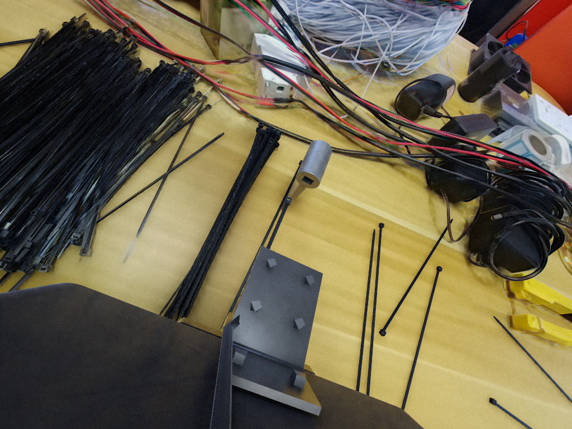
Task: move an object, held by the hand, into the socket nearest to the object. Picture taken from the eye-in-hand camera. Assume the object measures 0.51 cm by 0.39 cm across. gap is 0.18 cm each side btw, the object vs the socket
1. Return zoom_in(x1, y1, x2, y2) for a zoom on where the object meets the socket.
zoom_in(260, 160, 360, 260)
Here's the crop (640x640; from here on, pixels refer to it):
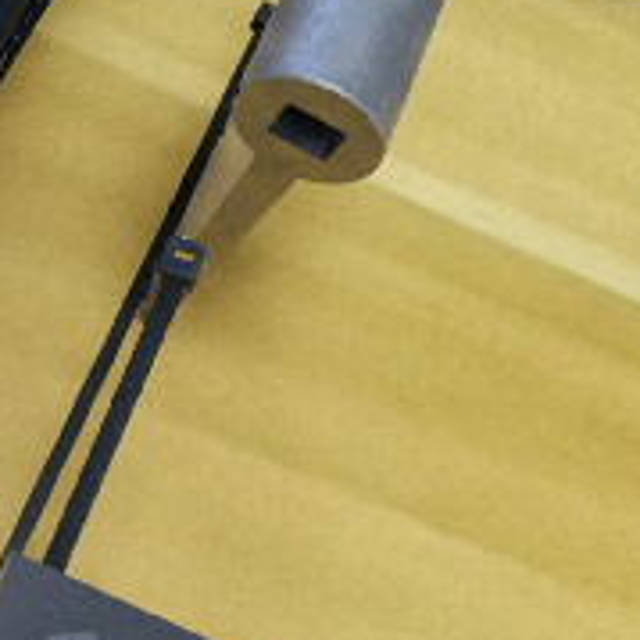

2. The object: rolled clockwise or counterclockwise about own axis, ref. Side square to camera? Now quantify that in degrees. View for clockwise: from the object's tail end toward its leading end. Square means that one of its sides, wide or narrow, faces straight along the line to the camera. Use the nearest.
Unclear from this view: somewhere between 14.0 degrees clockwise and 21.0 degrees counterclockwise. A closer look or another angle would help.

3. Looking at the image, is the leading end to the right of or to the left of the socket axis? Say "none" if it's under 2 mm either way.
left

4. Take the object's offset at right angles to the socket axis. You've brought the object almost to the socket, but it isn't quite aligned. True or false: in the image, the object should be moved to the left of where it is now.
False

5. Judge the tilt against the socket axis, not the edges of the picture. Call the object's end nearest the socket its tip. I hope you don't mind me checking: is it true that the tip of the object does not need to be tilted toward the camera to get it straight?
Yes

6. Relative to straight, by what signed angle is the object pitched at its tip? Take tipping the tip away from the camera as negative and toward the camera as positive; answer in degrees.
+7.8°

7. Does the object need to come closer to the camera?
Yes.

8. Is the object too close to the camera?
No.

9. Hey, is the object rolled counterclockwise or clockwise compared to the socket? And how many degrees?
Unclear from this view: probably between 7.0 degrees counterclockwise and 42.0 degrees counterclockwise. A closer look or another angle would help.
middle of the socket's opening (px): [306, 133]
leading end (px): [189, 244]
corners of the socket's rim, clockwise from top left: [288, 102], [348, 135], [324, 162], [265, 130]
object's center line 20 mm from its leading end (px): [128, 387]
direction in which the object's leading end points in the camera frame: [0.37, -0.87, 0.32]
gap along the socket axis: 21 mm
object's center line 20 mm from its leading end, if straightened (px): [130, 379]
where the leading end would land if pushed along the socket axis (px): [245, 119]
